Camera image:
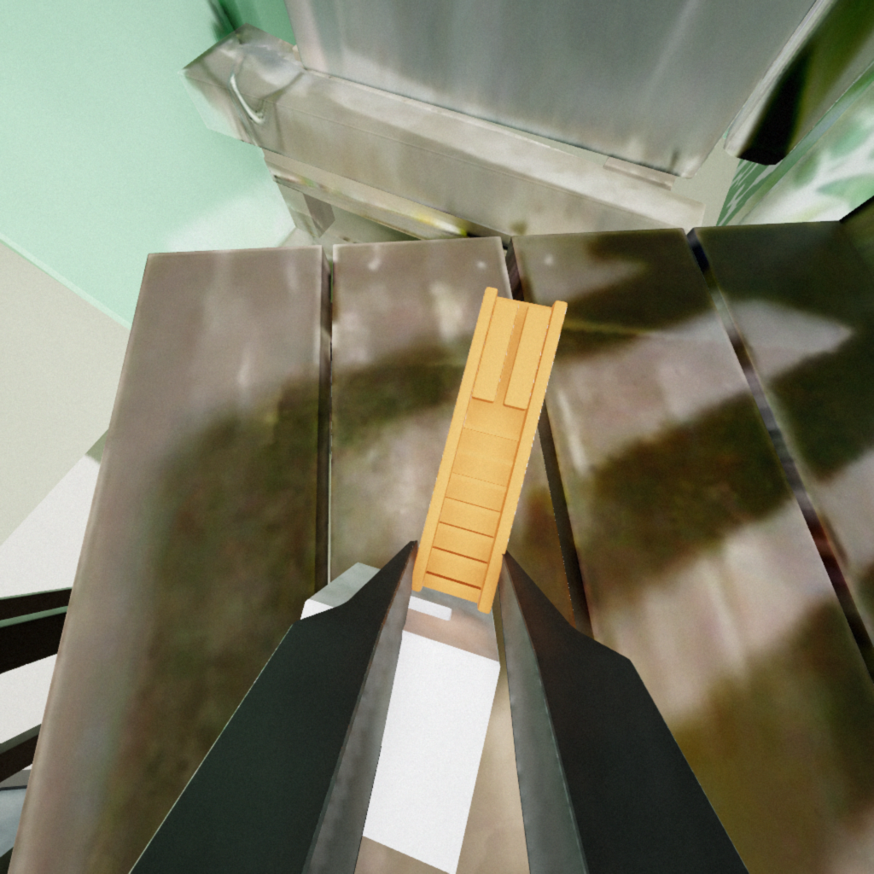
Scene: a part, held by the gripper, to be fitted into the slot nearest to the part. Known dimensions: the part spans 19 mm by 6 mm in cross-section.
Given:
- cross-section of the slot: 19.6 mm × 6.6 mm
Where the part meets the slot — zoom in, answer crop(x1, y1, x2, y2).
crop(250, 340, 620, 710)
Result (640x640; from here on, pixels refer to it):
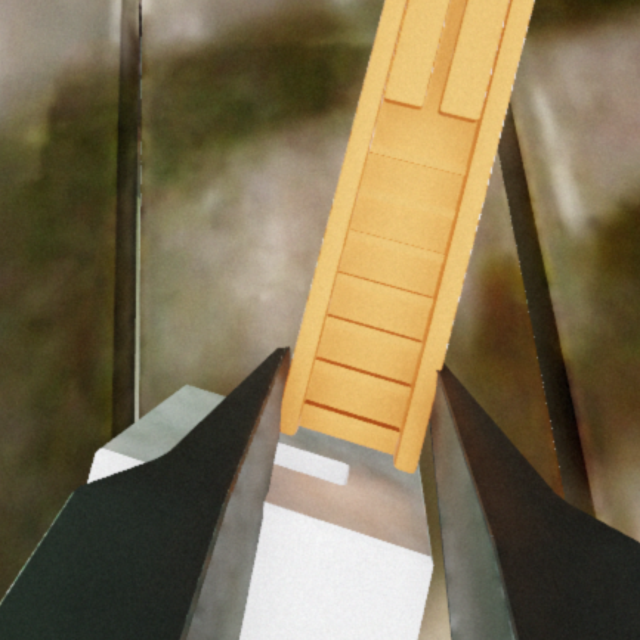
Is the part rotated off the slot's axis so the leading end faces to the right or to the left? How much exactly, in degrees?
1° left
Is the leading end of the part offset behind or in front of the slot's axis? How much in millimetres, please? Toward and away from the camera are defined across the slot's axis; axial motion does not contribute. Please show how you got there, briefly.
Leading end at (344, 443), slot at (278, 453)
Gap along the axis ≈ 3.8 mm
Pushed straight in, it lands at (337, 472)
Its miss has a component of 1.8 px toward the viewer
Scale that way ≈ 3.24 px/mm
Offset = 1.8 / 3.24 = 0.6 mm
=> 0.6 mm in front
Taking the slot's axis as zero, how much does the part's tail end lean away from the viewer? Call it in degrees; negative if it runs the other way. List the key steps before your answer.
If it were straight, the part would be seen about 70° from end-on
It's seen about 66° from end-on
Its tail end leans 70 - 66 = 4° toward the viewer, so its leading end points away from the viewer
=> -4
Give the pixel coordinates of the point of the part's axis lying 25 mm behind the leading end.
(390, 262)
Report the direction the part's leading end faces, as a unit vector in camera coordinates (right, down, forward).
[-0.25, 0.97, -0.03]
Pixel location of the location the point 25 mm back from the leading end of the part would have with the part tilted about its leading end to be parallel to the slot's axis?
(387, 261)
